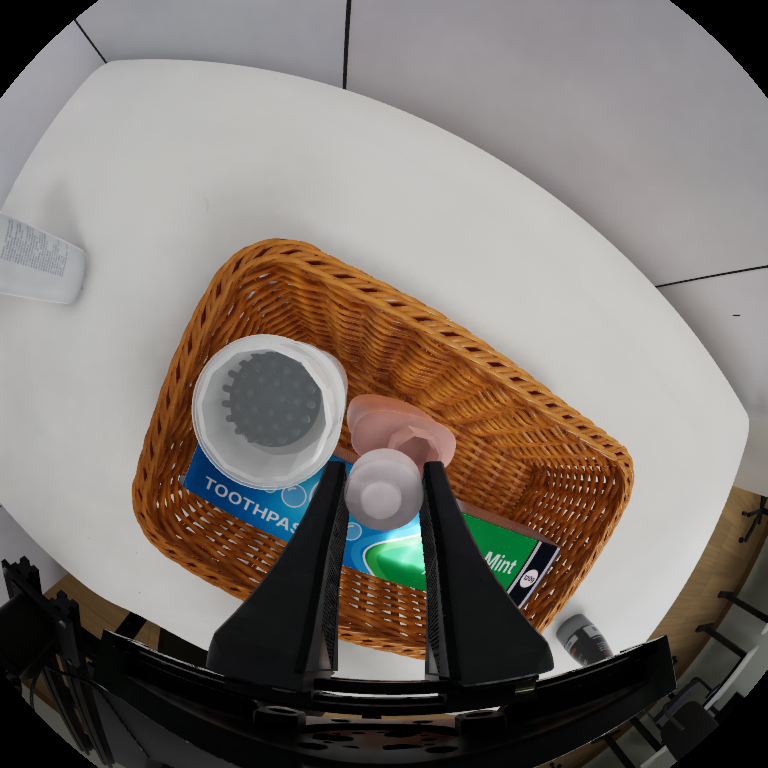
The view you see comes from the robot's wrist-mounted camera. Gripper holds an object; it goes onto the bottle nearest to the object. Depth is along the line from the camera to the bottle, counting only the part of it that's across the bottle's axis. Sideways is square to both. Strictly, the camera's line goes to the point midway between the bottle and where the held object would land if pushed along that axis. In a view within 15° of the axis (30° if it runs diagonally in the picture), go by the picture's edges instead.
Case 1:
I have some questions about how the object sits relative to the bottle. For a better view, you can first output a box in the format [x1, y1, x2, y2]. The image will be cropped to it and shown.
[250, 360, 450, 560]
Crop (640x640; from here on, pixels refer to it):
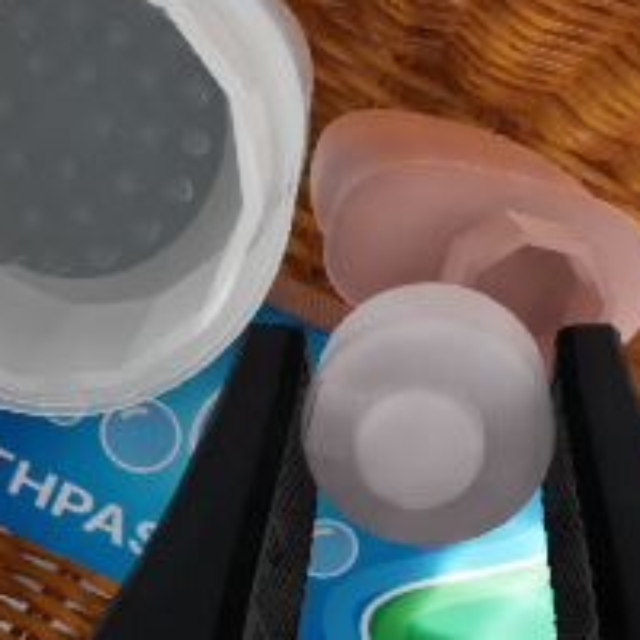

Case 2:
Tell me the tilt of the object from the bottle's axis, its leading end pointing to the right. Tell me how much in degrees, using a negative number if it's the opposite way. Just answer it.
+7

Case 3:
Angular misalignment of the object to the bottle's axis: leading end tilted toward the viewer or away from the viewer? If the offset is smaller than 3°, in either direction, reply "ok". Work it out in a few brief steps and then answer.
Leading end at (431, 389)
10 mm back along its center line: (428, 422)
If it were straight, that would be at (443, 422)
The difference has a component of 6.7 px toward the viewer
At about 8.94 px/mm, that's 6.7 / 8.94 = 0.7 mm
Its back end leans asin(0.7 / 10) = 4° that way, so its leading end points away from the viewer
=> Away

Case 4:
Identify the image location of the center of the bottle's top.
(535, 315)

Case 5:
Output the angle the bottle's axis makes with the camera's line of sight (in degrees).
20

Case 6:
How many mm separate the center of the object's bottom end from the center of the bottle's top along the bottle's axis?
6.6 mm

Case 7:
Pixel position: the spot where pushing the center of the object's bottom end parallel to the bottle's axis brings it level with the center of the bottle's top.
(425, 370)

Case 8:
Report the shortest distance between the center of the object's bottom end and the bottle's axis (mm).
14.3
